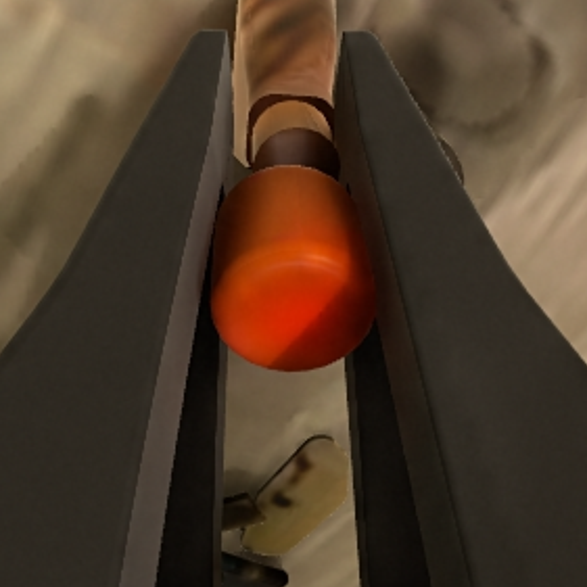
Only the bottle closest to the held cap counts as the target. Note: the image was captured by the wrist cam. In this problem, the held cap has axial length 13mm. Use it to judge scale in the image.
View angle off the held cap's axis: 30 degrees
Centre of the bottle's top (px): [296, 168]
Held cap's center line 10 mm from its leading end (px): [292, 291]
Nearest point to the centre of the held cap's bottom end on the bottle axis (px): [306, 223]
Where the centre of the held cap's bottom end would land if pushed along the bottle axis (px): [281, 169]
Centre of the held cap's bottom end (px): [287, 224]
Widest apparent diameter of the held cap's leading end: 143 px
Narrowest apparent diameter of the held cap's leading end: 122 px
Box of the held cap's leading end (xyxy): [215, 159, 358, 282]
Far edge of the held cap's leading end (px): [297, 282]
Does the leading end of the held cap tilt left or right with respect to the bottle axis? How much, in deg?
Right, 1 degree
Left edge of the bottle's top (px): [252, 175]
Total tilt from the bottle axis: 3 degrees
